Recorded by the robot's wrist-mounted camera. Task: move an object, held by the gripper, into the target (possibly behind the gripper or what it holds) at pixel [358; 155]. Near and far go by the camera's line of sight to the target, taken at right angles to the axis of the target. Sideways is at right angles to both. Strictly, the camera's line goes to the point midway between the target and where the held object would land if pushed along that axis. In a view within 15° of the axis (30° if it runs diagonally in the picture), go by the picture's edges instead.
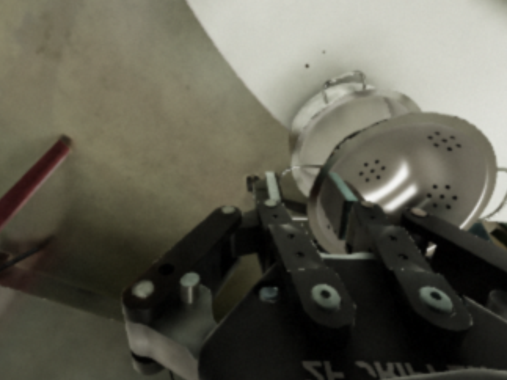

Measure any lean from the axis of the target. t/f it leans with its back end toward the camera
true
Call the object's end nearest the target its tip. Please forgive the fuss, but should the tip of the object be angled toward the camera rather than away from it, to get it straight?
Yes
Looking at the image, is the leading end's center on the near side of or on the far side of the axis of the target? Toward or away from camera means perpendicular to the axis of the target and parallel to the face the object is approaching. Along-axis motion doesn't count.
Near side
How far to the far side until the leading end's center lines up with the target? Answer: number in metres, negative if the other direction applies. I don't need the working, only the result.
+0.0041
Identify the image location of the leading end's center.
x=367, y=165
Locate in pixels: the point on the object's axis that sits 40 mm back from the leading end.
x=399, y=200
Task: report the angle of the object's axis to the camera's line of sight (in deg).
37°
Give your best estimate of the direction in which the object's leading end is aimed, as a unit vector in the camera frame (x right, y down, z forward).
[-0.01, -0.44, 0.90]
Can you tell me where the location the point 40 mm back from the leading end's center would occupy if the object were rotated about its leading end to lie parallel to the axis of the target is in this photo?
x=402, y=204
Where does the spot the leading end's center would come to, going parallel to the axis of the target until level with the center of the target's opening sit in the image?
x=355, y=152
